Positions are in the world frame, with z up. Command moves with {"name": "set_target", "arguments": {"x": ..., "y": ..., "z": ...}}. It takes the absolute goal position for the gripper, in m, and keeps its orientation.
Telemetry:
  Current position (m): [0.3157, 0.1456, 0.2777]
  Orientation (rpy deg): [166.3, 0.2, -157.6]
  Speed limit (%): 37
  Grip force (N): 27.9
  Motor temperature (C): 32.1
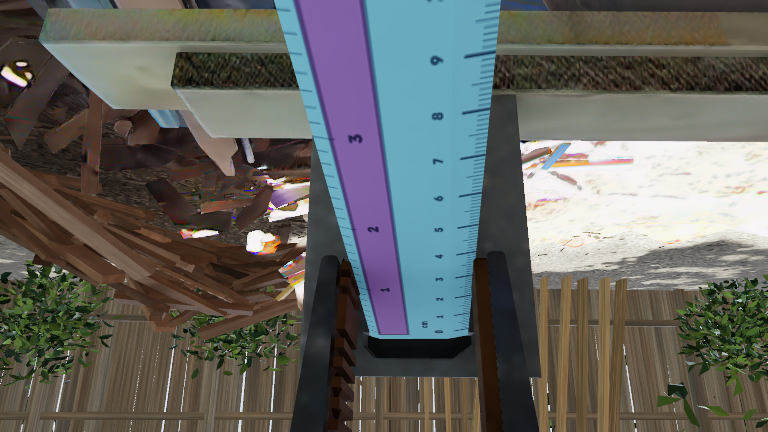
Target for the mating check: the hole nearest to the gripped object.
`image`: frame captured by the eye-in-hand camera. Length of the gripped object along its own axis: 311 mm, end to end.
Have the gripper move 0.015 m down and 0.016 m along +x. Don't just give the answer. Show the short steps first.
Now at [0.3157, 0.1456, 0.2777]
Move by [0.0160, 0.0000, -0.0150]
x: 0.3157 + 0.0160 = 0.3317
y: 0.1456 + 0.0000 = 0.1456
z: 0.2777 - 0.0150 = 0.2627
Answer: {"name": "set_target", "arguments": {"x": 0.3317, "y": 0.1456, "z": 0.2627}}
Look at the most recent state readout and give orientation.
[166.3, 0.2, -157.6]
